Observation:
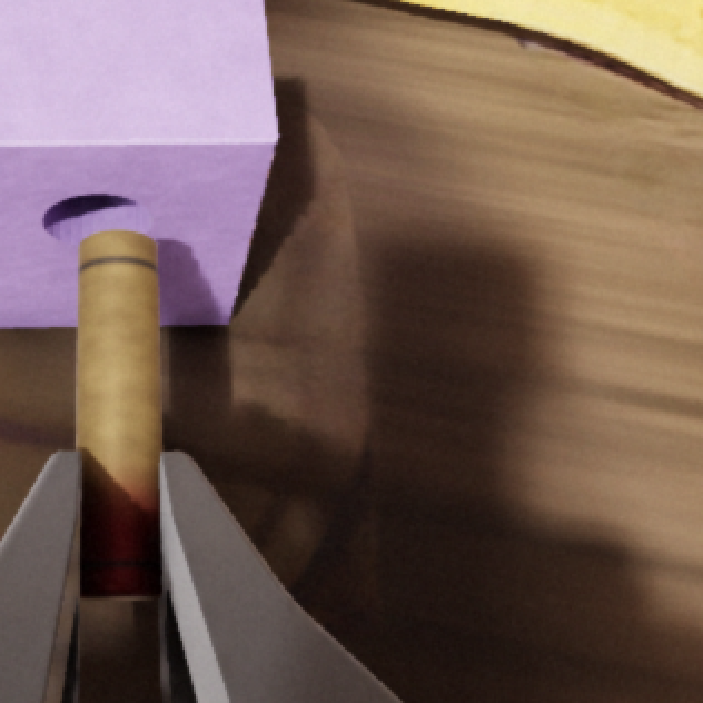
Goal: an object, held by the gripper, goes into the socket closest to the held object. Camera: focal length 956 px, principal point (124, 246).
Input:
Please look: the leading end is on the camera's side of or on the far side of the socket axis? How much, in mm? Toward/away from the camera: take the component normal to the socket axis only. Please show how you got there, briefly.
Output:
Leading end at (117, 236), socket at (97, 222)
Gap along the axis ≈ 7.6 mm
Pushed straight in, it lands at (117, 186)
Its miss has a component of 36.0 px towards the camera
Scale that way ≈ 3.65 px/mm
Offset = 36.0 / 3.65 = 9.9 mm
Answer: camera's side, 9.9 mm
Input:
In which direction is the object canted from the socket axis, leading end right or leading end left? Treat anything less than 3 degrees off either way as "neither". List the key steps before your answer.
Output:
Leading end at (117, 236)
30 mm back along its center line: (119, 469)
If it were straight, that would be at (121, 465)
The difference has a component of 2.4 px left
At about 8.61 px/mm, that's 2.4 / 8.61 = 0.3 mm
Its rear end leans asin(0.3 / 30) = 1° that way, so its leading end points right
Answer: neither
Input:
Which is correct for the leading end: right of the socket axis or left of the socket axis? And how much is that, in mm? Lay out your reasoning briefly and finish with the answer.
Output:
Leading end at (117, 236), socket at (97, 222)
Gap along the axis ≈ 7.6 mm
Pushed straight in, it lands at (117, 186)
Its miss has a component of 19.6 px right
Scale that way ≈ 7.24 px/mm
Offset = 19.6 / 7.24 = 2.7 mm
Answer: right, 2.7 mm
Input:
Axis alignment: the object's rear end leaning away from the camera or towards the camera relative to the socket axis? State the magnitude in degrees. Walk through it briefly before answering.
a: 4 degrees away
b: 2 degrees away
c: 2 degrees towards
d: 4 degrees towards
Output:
Leading end at (117, 236)
30 mm back along its center line: (119, 469)
If it were straight, that would be at (121, 465)
The difference has a component of 4.6 px away from the camera
At about 2.25 px/mm, that's 4.6 / 2.25 = 2.0 mm
Its rear end leans asin(2.0 / 30) = 4° that way, so its leading end points towards the camera
Answer: a
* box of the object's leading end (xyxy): [79, 219, 156, 251]
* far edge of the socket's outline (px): (98, 247)
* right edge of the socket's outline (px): (152, 221)
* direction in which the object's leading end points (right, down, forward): [-0.01, -0.91, 0.40]
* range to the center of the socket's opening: 13.6 cm
